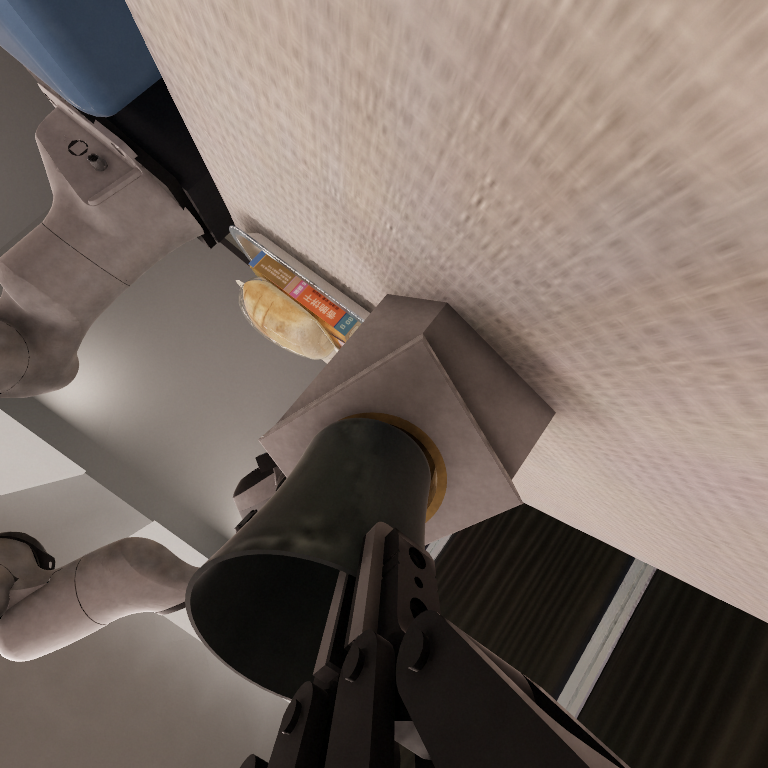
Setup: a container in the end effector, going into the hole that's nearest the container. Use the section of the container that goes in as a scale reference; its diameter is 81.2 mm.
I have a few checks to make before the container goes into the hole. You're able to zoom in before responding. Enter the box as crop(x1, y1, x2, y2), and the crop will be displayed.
crop(140, 350, 500, 710)
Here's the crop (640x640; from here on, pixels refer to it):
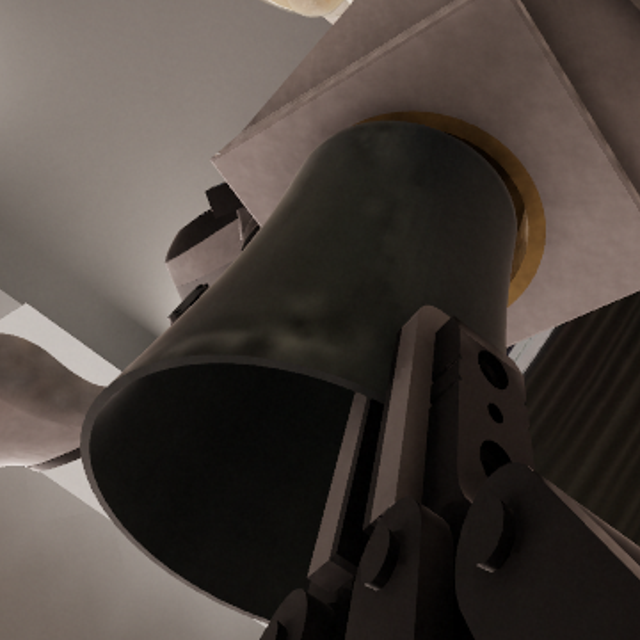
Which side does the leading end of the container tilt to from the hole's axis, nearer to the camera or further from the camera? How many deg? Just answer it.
nearer, 8 degrees
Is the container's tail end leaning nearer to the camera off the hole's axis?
no
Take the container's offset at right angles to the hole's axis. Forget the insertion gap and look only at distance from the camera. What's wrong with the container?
Too close to the camera.
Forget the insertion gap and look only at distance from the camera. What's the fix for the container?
Move it away from the camera.
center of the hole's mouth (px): (418, 228)
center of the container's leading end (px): (403, 216)
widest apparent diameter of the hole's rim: 217 px
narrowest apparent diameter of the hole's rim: 188 px
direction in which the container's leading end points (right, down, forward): [0.16, -0.38, 0.91]
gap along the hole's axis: 8.1 mm
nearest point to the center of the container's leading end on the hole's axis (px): (415, 240)
